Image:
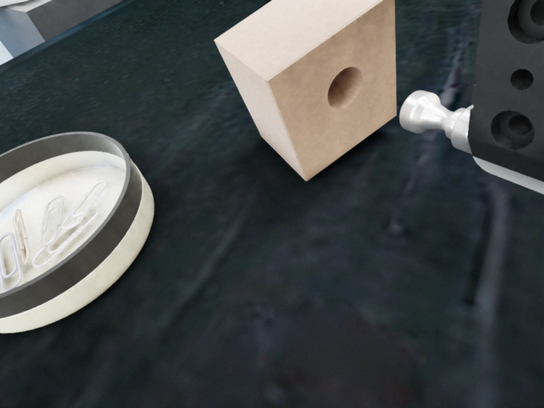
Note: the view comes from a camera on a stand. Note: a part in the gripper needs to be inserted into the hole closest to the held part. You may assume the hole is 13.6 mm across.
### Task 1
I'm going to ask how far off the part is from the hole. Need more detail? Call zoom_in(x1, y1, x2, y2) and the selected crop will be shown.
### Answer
zoom_in(290, 0, 480, 190)
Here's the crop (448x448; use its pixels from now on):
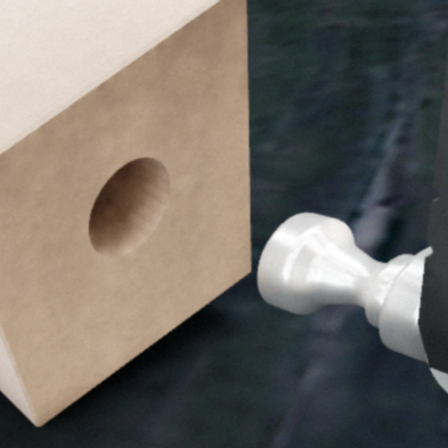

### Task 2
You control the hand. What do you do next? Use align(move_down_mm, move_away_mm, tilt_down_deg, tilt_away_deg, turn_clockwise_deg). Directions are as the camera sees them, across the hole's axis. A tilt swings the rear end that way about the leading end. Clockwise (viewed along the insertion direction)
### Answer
align(4.5, -4.9, 9, 8, 0)
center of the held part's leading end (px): (290, 259)
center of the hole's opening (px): (130, 209)
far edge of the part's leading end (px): (314, 273)
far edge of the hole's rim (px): (157, 225)
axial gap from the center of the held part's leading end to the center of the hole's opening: 21.4 mm
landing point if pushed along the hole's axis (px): (169, 190)
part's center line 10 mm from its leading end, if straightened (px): (359, 299)
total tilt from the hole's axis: 12°
